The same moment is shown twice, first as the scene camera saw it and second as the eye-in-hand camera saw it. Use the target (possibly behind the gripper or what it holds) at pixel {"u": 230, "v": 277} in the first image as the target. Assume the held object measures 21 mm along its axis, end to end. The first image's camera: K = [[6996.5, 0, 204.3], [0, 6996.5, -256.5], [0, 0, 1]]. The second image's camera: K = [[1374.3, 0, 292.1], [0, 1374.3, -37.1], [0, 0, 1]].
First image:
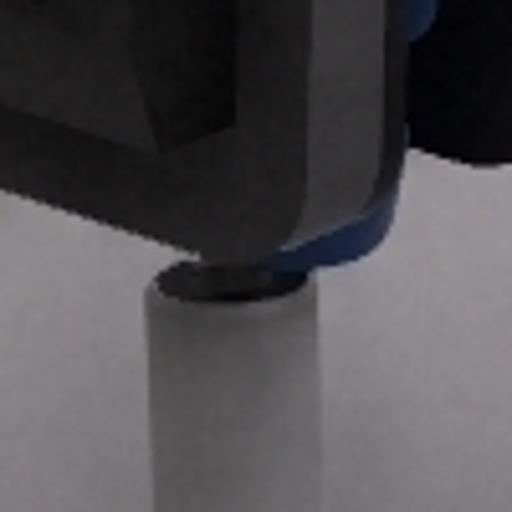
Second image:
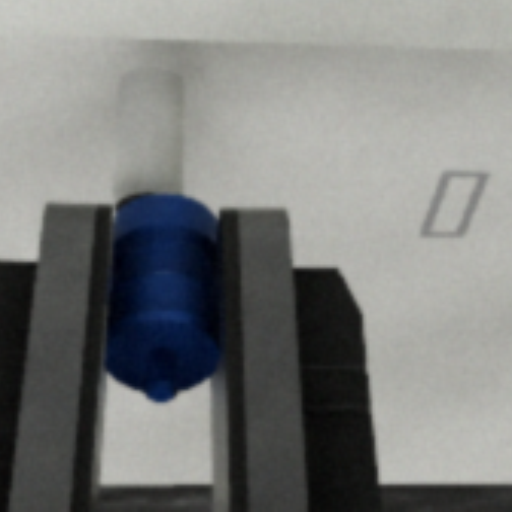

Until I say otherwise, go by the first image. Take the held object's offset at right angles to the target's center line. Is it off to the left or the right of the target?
right
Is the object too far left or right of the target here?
right
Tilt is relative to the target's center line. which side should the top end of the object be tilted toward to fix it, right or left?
left
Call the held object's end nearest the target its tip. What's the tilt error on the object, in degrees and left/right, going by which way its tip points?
11.4° left
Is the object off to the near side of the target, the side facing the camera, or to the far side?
near
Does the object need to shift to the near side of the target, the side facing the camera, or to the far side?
far
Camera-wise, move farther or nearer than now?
Farther
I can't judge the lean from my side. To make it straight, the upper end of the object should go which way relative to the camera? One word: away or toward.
away
